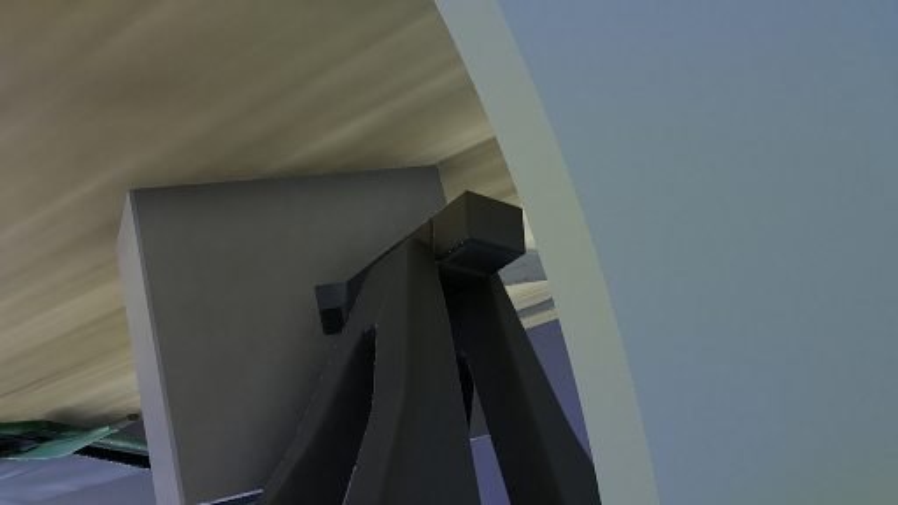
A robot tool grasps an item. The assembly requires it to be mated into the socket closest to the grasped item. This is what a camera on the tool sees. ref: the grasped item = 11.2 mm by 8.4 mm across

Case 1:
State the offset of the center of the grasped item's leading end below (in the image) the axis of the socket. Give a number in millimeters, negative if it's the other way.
1.1
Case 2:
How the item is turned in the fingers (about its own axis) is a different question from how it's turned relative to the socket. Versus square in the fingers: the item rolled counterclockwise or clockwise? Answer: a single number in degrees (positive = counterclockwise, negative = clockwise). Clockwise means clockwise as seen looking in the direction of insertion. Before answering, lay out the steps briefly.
Across its leading end, its midline runs from (371, 328) to (371, 287)
Square in the fingers, that would run from (369, 328) to (373, 287)
So it's rolled about 6° counterclockwise
Answer: 6
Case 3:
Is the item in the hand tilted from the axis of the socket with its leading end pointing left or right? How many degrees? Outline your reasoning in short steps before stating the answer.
Leading end at (371, 307)
30 mm back along its center line: (464, 243)
If it were straight, that would be at (433, 260)
The difference has a component of 33.9 px right
At about 5.87 px/mm, that's 33.9 / 5.87 = 5.8 mm
Its back end leans asin(5.8 / 30) = 11° that way, so its leading end points left
Answer: 11 deg left
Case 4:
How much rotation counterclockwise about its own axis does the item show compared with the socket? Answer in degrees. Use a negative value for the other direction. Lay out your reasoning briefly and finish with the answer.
Across its leading end, its midline runs from (371, 328) to (371, 287)
Matched to the socket, that would run from (377, 329) to (366, 286)
So it's rolled about 17° clockwise
Answer: -17
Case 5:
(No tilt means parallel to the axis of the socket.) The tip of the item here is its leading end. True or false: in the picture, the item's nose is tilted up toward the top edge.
False
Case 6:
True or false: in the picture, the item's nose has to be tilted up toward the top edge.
True
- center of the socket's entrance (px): (350, 305)
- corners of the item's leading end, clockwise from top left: (345, 280), (397, 293), (397, 334), (344, 323)
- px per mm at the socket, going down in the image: 5.1
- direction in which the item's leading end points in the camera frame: [-0.56, 0.39, 0.73]
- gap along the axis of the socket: 4.3 mm
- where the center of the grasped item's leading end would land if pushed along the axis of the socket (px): (364, 313)
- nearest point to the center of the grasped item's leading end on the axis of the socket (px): (357, 300)
